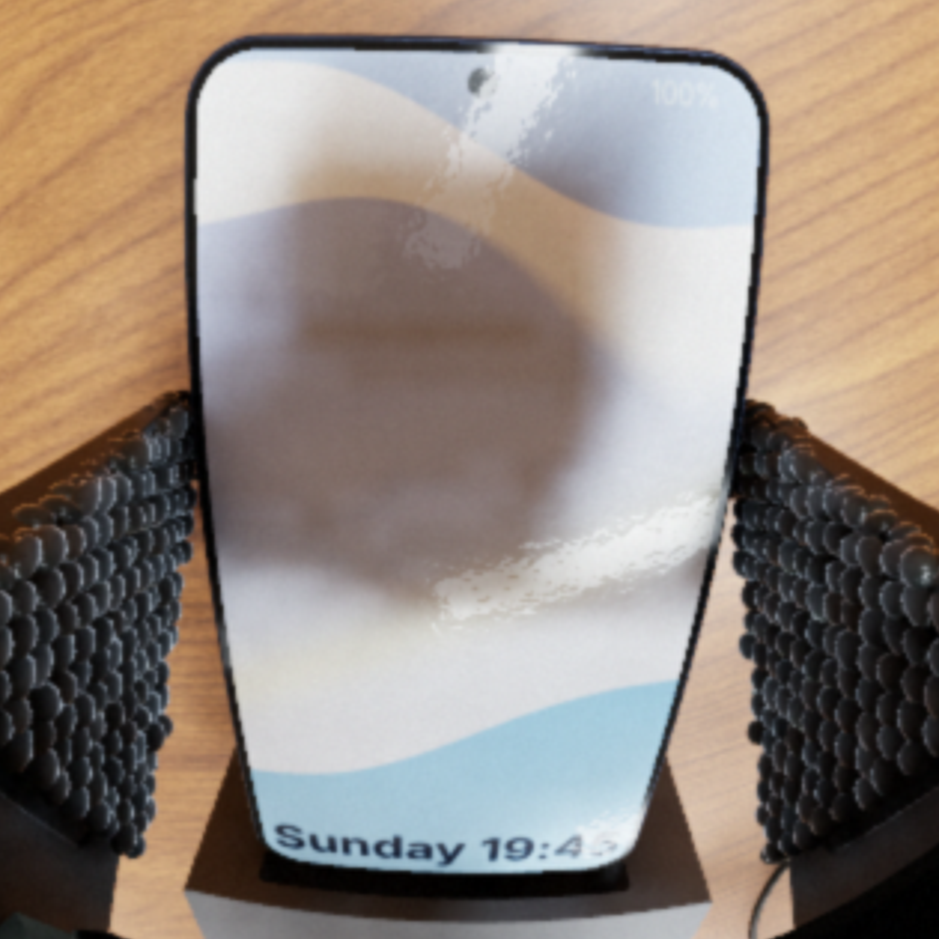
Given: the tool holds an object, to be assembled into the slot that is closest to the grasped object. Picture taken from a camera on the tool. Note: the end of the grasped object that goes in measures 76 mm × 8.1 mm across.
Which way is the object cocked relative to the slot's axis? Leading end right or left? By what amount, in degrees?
0 deg

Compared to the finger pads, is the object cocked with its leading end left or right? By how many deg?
0 deg

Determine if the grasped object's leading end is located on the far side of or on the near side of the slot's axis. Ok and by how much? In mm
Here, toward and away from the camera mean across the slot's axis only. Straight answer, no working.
Far side, 3.4 mm

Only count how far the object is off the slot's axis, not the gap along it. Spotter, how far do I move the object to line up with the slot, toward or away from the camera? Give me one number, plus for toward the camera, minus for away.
+3.4 mm

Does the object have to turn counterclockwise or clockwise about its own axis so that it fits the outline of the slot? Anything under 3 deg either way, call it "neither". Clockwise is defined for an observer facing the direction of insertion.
neither
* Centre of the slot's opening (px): (444,883)
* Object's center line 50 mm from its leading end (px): (454,719)
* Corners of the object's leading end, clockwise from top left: (289,835), (600,843), (605,871), (283,863)
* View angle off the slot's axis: 30 deg
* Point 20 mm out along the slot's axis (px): (447,836)
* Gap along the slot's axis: 4.0 mm
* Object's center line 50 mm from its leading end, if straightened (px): (454,718)
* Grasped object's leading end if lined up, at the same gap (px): (445,874)
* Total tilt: 0 deg
